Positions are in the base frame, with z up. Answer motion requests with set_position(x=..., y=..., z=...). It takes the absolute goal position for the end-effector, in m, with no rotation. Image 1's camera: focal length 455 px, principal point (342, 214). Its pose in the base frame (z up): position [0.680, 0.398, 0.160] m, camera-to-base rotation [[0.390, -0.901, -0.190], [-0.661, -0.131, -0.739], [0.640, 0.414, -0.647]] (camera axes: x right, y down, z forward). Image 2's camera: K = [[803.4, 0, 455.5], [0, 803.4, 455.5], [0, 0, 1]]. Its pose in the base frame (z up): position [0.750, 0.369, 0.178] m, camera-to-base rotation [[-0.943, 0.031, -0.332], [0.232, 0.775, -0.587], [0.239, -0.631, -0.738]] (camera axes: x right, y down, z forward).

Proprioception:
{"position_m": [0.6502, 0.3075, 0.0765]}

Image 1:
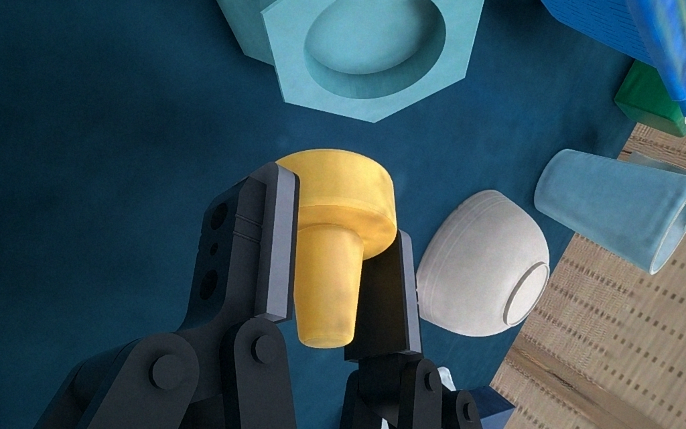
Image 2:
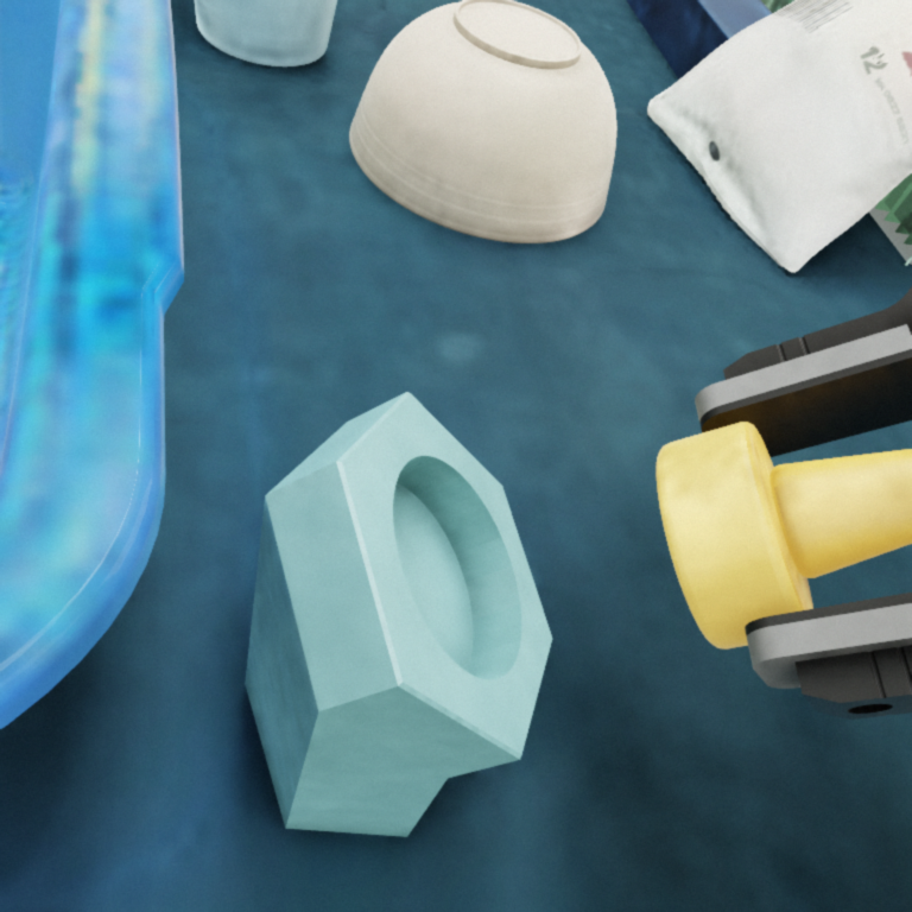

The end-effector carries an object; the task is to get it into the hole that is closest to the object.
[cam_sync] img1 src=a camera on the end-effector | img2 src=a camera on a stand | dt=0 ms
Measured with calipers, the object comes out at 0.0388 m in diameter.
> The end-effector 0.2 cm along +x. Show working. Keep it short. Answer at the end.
Now at [0.6502, 0.3075, 0.0765]
Move by [0.0020, 0.0000, 0.0000]
x: 0.6502 + 0.0020 = 0.6522
y: 0.3075 + 0.0000 = 0.3075
z: 0.0765 + 0.0000 = 0.0765
Answer: set_position(x=0.6522, y=0.3075, z=0.0765)
